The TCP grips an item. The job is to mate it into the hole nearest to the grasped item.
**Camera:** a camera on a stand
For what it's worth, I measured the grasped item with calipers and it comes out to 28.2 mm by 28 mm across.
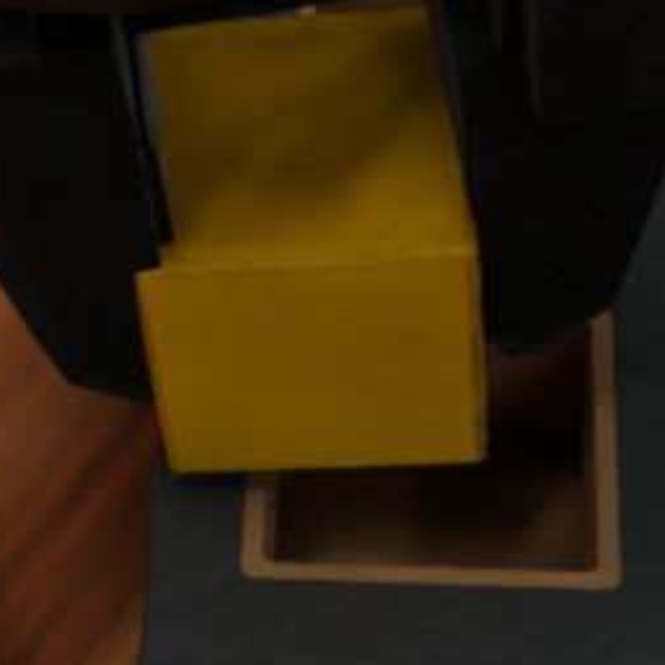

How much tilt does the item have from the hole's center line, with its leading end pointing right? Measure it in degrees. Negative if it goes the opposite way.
3
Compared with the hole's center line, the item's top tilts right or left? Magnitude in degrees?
Left, 3°
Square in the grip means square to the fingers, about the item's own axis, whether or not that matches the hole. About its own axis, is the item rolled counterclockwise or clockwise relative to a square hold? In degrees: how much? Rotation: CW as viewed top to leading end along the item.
Clockwise, 7°
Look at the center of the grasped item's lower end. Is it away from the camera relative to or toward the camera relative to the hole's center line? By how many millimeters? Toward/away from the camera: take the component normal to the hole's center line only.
Away, 7.3 mm
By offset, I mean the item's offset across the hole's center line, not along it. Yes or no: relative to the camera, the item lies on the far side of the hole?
Yes
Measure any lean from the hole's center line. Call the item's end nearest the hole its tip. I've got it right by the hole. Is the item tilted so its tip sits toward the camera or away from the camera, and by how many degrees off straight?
Tip away from the camera, 4°
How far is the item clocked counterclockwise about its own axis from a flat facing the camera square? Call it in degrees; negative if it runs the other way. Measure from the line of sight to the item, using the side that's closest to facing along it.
-5
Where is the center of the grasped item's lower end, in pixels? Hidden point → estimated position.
(327, 347)
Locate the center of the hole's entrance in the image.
(431, 438)
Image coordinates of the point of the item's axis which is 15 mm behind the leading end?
(314, 243)
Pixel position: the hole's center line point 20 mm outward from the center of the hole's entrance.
(434, 288)
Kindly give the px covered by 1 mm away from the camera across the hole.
8.6
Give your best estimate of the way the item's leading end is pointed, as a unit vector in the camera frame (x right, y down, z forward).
[0.20, 0.62, 0.76]
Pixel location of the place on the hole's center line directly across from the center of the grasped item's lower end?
(431, 409)
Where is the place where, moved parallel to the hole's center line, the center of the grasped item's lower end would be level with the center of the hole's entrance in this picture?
(328, 375)
